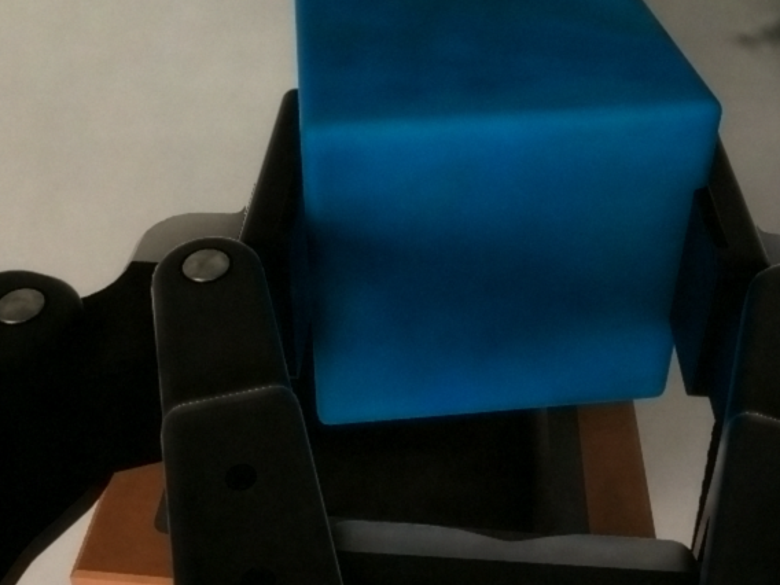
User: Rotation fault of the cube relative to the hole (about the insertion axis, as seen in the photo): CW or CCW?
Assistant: CCW
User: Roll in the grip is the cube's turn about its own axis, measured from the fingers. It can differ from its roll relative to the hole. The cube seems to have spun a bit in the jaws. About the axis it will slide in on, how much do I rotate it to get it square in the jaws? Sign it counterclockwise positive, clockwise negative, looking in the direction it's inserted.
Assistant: -10°
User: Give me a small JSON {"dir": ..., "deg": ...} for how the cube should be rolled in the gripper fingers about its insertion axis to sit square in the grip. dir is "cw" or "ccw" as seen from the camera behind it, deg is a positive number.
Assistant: {"dir": "cw", "deg": 10}
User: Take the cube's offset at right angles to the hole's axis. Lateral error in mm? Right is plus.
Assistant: 12.3 mm
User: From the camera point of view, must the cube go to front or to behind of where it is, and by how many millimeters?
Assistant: To front, 3.7 mm
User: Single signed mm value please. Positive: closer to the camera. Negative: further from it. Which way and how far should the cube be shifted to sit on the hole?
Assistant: 3.7
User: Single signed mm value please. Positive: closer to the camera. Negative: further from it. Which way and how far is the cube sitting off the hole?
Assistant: -3.7
